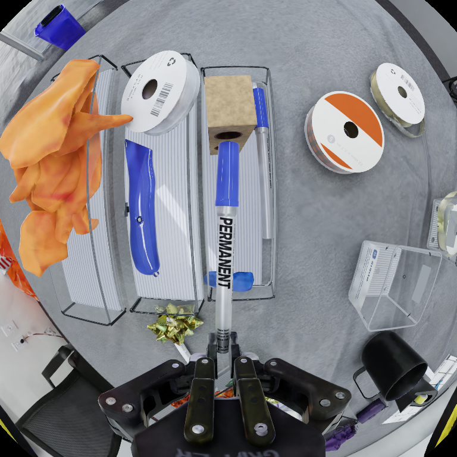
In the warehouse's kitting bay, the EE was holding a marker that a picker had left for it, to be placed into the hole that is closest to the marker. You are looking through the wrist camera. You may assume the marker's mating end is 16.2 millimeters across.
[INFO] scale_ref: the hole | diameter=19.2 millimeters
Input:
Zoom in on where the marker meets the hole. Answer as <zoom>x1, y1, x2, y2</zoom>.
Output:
<zoom>160, 90, 280, 210</zoom>
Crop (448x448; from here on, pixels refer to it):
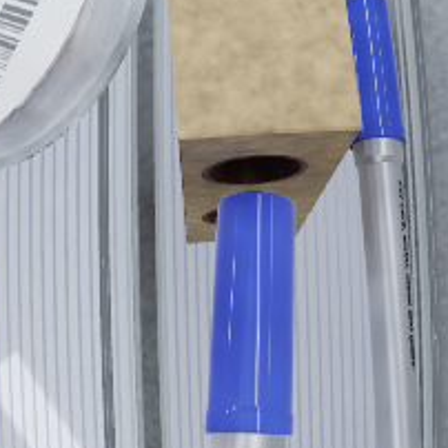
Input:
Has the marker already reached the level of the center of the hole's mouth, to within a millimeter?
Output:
no
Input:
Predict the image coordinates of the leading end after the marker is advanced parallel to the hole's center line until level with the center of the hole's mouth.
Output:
[253, 170]
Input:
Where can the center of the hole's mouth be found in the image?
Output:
[254, 170]
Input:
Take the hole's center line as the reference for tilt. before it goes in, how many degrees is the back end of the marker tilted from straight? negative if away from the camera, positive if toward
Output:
+6°
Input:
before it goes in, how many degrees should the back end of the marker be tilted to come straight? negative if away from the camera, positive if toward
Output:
-6°
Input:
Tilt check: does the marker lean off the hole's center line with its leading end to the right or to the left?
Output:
right
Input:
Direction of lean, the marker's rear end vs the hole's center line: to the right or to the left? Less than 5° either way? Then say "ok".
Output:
left
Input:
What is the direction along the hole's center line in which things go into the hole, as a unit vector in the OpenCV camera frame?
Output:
[-0.09, -0.98, -0.16]
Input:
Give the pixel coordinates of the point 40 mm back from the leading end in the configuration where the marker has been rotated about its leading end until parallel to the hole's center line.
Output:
[274, 399]
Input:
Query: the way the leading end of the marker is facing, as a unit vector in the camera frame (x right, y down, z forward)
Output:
[0.03, -1.00, -0.05]
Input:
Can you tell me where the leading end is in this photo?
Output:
[256, 203]
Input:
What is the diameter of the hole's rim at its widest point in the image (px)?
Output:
95 px
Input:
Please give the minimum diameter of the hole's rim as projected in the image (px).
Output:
26 px
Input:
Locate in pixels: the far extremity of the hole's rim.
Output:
[255, 183]
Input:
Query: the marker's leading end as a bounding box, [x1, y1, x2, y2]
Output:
[217, 190, 295, 216]
